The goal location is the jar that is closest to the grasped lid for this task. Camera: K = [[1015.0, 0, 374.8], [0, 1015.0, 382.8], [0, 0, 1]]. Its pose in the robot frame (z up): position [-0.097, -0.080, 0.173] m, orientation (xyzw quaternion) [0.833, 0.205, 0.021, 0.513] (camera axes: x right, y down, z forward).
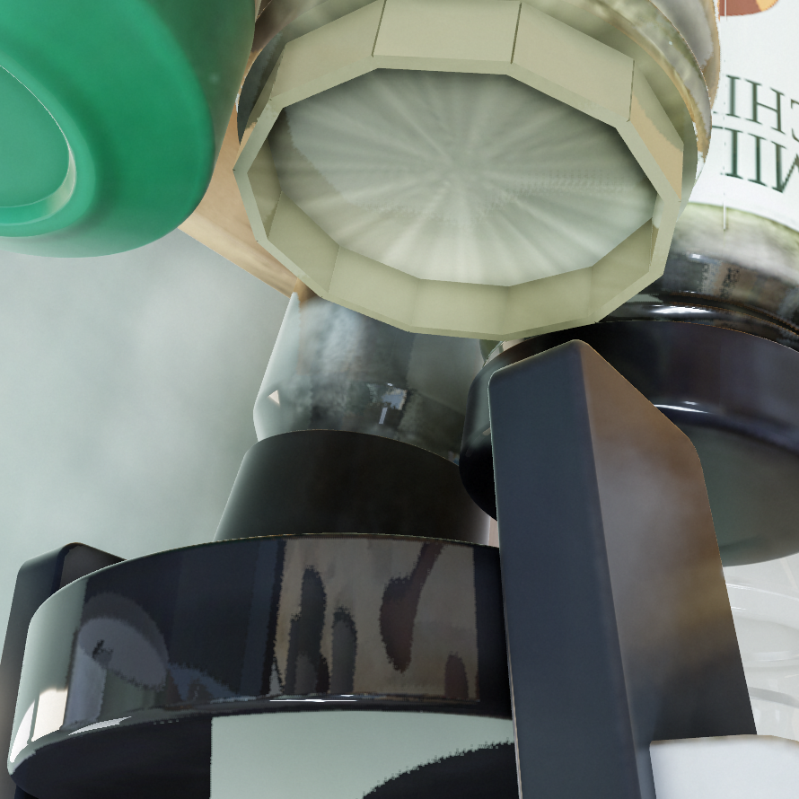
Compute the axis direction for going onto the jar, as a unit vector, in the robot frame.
[0.00, 0.00, -1.00]
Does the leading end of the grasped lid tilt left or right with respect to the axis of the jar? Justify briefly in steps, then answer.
Leading end at x=336, y=648
10 mm back along its center line: x=335, y=773
If it were straight, that would be at x=311, y=772
The difference has a component of 24.0 px right
At about 12.64 px/mm, that's 24.0 / 12.64 = 1.9 mm
Its rear end leans asin(1.9 / 10) = 11° that way, so its leading end points left
Final answer: Left
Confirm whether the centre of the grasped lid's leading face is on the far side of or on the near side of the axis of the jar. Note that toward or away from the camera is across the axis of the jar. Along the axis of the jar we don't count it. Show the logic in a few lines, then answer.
Leading end at x=336, y=648, jar at x=450, y=223
Gap along the axis ≈ 41.6 mm
Pushed straight on, it lands at x=414, y=251
Its miss has a component of 34.0 px to the far side
Scale that way ≈ 6.0 px/mm
Offset = 34.0 / 6.0 = 5.7 mm
Final answer: Far side
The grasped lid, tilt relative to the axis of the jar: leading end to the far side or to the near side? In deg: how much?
Far side, 4°
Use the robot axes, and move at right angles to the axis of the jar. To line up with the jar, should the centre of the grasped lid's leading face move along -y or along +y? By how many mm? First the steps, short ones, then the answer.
Move right ≈ 3.1 mm, along [0.95, 0.31, 0.00]
Move to the far side ≈ -5.7 mm, along [0.31, -0.95, 0.00]
y: 3.1 × 0.31 + -5.7 × -0.95 = 6.4 mm
Final answer: +y, 6.4 mm
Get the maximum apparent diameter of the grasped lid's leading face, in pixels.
608 px
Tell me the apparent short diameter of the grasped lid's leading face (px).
190 px
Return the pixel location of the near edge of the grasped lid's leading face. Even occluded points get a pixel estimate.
x=347, y=529
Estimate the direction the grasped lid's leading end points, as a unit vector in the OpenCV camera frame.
[-0.02, -0.85, 0.53]
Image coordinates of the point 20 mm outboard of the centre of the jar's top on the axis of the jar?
x=418, y=400
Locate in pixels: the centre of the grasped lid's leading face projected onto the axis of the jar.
x=376, y=638
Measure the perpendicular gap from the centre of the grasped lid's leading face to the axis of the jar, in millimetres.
6.4 mm
